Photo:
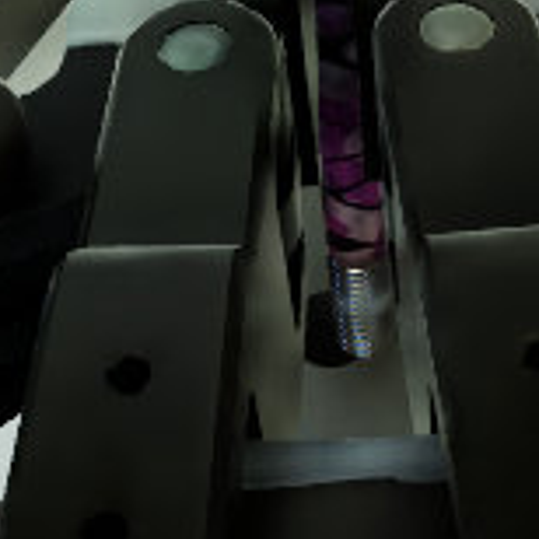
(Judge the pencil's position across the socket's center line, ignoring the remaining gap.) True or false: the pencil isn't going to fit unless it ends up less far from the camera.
False
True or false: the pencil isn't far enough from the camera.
True
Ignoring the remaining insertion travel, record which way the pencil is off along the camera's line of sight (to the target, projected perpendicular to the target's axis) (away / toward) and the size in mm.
Toward, 2.0 mm
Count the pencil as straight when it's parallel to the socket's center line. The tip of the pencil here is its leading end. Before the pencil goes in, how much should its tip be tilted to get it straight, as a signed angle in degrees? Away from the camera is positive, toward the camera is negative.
+5°
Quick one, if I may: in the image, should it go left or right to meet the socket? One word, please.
left
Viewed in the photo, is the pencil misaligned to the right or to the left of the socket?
Right
